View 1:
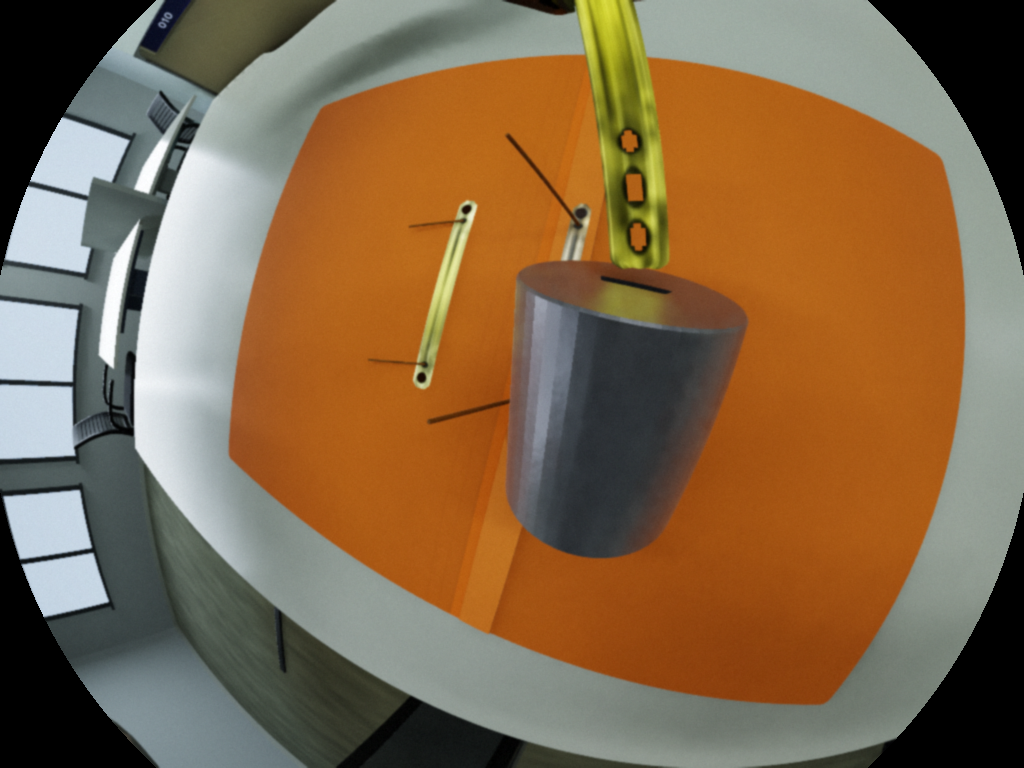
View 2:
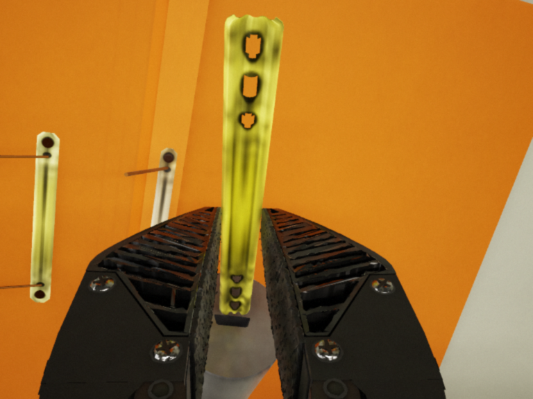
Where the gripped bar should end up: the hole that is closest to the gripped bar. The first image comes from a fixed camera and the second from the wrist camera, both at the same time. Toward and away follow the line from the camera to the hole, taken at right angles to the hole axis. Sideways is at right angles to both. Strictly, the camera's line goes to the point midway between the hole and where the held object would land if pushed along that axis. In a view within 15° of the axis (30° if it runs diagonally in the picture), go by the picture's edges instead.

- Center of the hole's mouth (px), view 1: (634, 284)
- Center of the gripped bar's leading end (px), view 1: (639, 268)
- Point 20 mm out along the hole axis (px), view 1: (647, 194)
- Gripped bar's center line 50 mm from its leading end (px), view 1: (615, 55)
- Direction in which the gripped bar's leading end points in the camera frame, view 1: [0.12, 0.90, 0.42]
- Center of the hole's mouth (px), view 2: (232, 320)
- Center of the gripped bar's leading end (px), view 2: (234, 313)
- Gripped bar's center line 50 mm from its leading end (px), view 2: (239, 246)
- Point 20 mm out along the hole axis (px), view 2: (242, 299)
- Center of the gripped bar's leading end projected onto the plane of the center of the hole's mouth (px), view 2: (232, 316)
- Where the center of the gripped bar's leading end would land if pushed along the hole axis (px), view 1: (637, 283)
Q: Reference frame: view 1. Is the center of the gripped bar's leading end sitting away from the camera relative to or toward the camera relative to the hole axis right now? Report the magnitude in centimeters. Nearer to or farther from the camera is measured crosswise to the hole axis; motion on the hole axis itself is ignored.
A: Away, 0.2 cm
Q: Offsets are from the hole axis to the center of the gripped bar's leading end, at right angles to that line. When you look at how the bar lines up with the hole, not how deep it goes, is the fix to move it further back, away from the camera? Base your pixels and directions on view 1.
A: No
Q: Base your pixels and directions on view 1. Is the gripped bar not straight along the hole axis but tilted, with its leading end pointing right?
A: Yes
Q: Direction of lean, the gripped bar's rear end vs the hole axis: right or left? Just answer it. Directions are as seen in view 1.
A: Left
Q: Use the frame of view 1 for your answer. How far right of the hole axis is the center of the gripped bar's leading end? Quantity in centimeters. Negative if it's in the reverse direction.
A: 0.0
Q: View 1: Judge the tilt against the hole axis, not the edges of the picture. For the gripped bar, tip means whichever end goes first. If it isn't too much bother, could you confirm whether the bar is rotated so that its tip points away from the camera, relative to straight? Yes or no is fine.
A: No
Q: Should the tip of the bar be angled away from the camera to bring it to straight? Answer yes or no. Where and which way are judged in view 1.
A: yes
